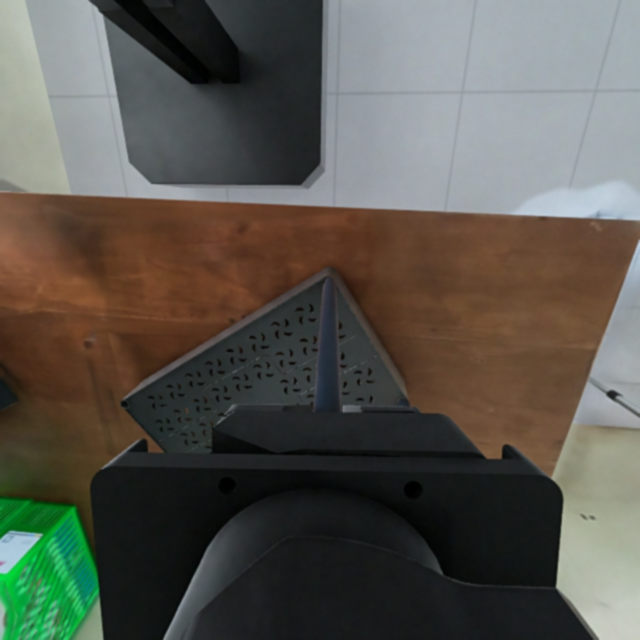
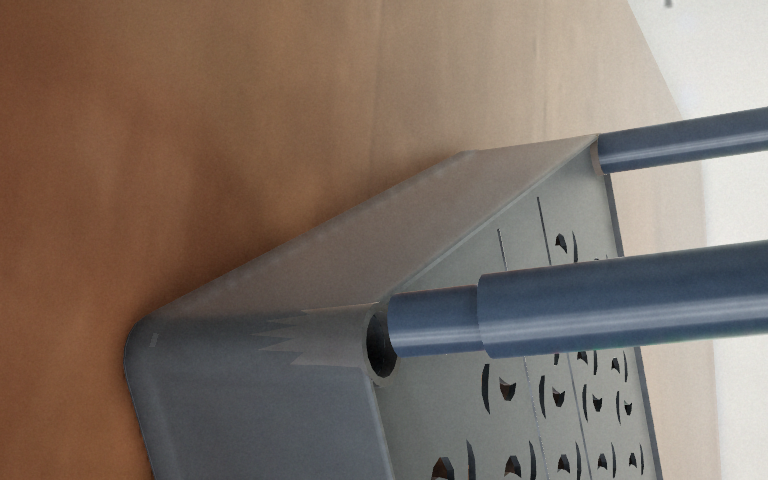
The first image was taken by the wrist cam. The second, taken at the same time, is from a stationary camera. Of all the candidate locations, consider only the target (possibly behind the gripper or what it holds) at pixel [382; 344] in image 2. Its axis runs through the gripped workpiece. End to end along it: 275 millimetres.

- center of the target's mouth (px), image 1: (327, 282)
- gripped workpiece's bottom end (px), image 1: (329, 282)
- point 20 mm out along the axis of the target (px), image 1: (326, 286)
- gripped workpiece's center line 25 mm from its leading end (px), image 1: (329, 288)
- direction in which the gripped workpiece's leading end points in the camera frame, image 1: [0.03, -0.43, 0.90]
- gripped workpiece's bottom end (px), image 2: (399, 325)
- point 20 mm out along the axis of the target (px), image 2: (476, 338)
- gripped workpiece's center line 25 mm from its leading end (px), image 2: (525, 312)
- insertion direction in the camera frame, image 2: [-0.88, 0.11, 0.46]
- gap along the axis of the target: 4.5 mm
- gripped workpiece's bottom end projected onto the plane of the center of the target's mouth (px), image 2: (378, 327)
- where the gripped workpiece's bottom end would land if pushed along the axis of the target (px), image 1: (329, 281)
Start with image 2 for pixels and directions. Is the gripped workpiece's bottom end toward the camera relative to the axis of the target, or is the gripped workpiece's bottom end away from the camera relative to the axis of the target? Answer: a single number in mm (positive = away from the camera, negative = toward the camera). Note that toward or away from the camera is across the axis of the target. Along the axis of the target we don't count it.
-0.8
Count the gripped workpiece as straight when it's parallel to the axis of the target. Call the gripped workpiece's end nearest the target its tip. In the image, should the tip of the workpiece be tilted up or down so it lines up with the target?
up
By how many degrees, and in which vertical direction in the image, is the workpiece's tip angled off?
2° down
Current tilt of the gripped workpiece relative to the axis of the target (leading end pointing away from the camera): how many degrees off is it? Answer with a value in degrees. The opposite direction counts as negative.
-6
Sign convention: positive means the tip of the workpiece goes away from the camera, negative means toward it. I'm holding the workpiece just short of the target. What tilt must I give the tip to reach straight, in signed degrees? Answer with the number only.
6
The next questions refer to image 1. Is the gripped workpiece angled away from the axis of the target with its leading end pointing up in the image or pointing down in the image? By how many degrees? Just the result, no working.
up, 6°
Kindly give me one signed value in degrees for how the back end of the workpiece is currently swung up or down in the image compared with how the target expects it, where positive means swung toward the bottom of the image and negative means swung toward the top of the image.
+6°
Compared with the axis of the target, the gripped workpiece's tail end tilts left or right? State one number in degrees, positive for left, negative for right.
-3
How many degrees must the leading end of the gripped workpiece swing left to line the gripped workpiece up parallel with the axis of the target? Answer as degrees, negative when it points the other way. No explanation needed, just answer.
-3
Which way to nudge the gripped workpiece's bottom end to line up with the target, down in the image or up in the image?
down
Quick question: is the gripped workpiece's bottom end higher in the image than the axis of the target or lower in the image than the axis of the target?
higher
